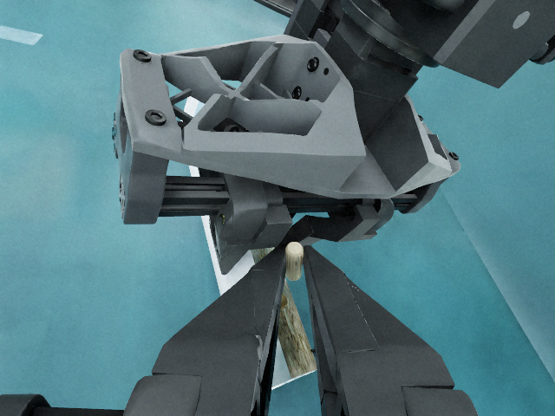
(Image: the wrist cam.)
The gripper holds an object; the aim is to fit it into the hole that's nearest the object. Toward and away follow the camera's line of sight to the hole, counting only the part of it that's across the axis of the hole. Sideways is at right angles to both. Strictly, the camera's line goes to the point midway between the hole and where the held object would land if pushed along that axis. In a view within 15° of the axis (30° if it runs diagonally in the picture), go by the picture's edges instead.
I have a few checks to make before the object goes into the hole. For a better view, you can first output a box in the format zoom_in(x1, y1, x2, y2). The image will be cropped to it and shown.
zoom_in(240, 240, 350, 350)
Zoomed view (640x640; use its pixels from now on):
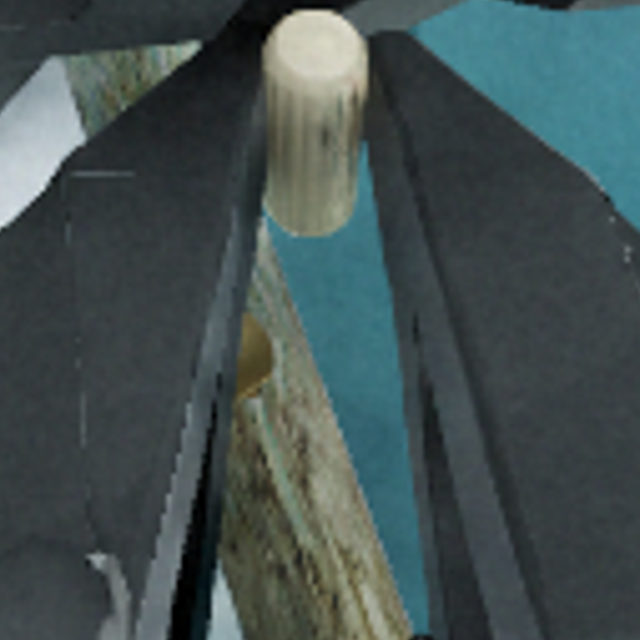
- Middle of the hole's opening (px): (235, 352)
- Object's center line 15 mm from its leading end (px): (313, 110)
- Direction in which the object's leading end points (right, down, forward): [0.02, 0.66, 0.75]
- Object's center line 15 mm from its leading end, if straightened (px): (397, 123)
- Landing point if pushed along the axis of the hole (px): (237, 272)
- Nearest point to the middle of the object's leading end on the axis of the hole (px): (309, 288)
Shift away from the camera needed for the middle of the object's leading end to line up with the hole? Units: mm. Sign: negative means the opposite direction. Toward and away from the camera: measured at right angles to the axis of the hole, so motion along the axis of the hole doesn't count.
-5.7
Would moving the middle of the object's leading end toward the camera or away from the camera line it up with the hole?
Toward
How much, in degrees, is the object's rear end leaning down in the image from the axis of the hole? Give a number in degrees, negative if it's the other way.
-20
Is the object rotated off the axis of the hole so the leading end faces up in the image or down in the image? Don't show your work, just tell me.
Down
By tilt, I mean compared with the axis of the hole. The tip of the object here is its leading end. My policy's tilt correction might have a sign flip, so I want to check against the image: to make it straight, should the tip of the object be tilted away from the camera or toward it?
The tip should be tilted toward the camera.
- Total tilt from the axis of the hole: 27°
